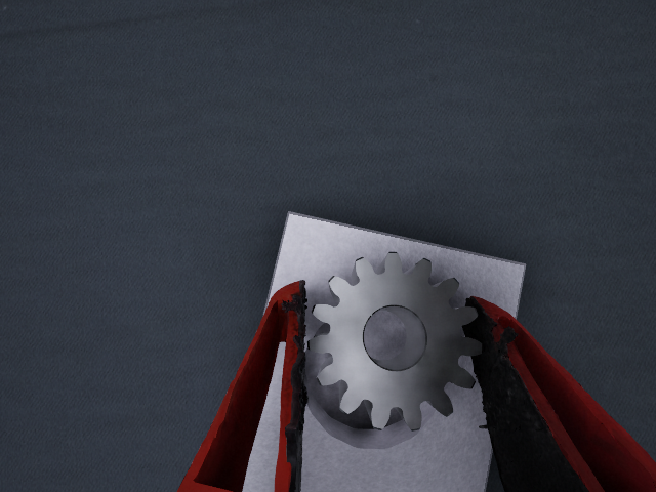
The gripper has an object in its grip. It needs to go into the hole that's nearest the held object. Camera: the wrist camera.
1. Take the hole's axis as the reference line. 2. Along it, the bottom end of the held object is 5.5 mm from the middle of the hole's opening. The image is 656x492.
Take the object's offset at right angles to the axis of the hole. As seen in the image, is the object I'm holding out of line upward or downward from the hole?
upward
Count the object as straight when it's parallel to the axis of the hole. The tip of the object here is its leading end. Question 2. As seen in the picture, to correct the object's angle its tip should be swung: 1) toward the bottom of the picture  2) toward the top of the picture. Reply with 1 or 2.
2
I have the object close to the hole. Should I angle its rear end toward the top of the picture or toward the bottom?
Bottom
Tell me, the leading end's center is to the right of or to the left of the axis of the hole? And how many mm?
right, 2.7 mm
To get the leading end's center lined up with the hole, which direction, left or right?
left
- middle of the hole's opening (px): (371, 375)
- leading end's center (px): (382, 334)
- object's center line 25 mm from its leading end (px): (394, 337)
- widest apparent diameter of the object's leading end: 141 px
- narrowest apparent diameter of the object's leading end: 135 px
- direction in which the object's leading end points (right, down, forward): [0.02, 0.21, 0.98]
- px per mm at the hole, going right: 3.1
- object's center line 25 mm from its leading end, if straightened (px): (395, 350)
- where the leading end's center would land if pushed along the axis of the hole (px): (379, 332)
